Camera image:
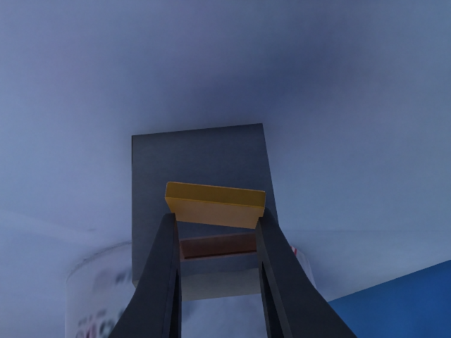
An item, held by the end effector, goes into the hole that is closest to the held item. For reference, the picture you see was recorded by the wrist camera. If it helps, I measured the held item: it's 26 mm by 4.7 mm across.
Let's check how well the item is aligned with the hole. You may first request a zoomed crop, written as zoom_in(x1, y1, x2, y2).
zoom_in(140, 130, 310, 300)
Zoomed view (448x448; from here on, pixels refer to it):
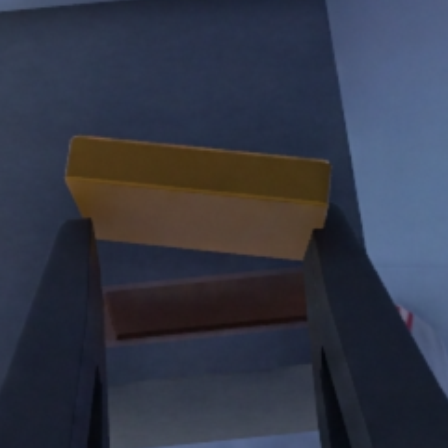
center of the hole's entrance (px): (212, 305)
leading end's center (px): (205, 231)
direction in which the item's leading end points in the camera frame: [0.01, 0.32, 0.95]
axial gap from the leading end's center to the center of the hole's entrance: 23.9 mm
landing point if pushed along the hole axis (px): (213, 308)
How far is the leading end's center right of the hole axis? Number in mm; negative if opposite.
0.0
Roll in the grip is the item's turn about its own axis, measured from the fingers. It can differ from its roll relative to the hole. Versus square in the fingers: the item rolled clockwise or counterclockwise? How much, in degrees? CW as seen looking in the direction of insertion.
10° clockwise
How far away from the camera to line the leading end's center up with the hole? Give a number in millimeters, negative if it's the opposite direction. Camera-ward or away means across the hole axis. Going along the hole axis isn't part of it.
0.4
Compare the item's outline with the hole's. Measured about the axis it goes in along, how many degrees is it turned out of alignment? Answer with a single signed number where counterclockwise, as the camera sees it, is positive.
-12 degrees
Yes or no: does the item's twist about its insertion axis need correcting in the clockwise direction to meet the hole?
No
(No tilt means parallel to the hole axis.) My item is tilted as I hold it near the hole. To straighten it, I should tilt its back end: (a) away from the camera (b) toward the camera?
a
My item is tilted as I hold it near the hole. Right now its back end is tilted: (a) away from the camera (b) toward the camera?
b
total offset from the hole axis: 0.4 mm
